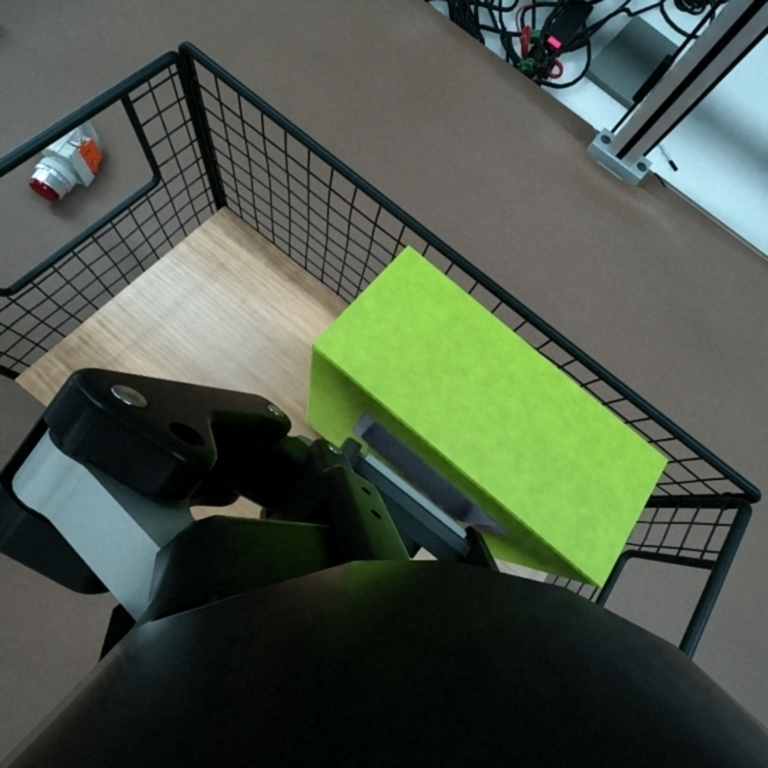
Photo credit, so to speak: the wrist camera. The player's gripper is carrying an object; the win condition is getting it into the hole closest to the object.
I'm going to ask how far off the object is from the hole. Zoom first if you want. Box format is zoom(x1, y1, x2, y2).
zoom(310, 360, 530, 580)
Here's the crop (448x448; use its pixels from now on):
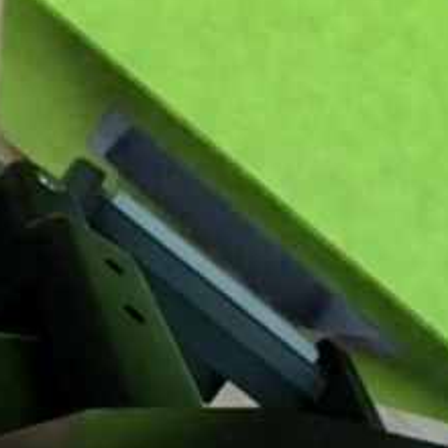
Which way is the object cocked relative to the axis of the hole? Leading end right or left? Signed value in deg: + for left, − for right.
-1
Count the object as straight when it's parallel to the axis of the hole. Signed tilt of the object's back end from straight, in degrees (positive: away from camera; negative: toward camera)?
+12°
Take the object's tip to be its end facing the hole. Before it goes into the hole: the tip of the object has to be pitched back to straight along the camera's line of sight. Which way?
Away from the lens
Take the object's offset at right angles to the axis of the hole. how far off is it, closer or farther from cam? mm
farther, 4 mm
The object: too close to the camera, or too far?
Too far
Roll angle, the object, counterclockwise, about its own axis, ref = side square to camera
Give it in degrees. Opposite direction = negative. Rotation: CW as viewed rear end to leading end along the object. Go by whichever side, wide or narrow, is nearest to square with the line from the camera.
-12
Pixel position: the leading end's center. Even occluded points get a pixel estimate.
[211, 259]
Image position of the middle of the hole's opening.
[227, 237]
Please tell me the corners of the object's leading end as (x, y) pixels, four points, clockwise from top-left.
[115, 180], [288, 319], [324, 352], [120, 189]
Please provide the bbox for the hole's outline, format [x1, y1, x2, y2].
[101, 124, 385, 339]
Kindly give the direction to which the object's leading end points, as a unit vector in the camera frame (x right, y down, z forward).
[0.62, -0.77, 0.12]
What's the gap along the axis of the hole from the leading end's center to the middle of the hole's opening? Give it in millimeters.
4 mm
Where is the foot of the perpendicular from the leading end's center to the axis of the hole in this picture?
[214, 256]
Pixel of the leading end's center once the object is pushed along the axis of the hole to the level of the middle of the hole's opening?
[224, 241]
